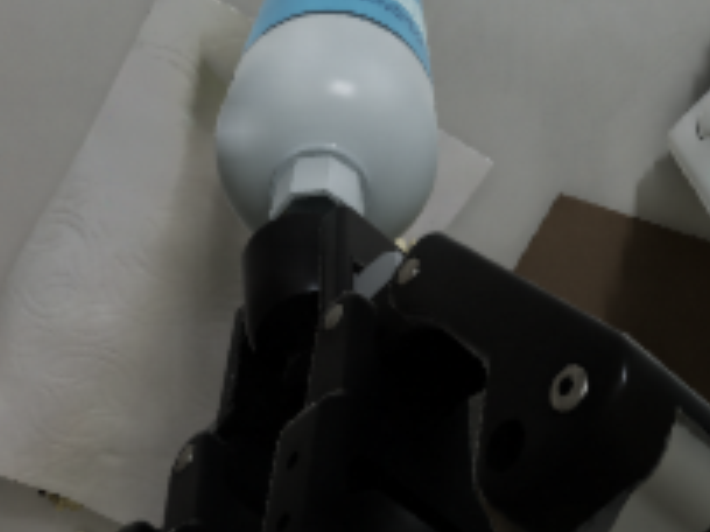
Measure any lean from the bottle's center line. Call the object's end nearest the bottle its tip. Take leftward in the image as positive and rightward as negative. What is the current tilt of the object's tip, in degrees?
14°
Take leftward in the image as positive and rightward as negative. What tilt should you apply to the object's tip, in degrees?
-14°
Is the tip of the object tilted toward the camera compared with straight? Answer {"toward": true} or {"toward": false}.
{"toward": true}
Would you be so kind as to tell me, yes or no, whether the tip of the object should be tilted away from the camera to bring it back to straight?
Yes
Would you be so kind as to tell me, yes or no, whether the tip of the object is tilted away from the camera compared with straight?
No
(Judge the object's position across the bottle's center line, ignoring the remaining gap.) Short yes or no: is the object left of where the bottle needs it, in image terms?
Yes
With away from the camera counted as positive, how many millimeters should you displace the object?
-2.0 mm
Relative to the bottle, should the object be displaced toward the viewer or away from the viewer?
Toward the viewer
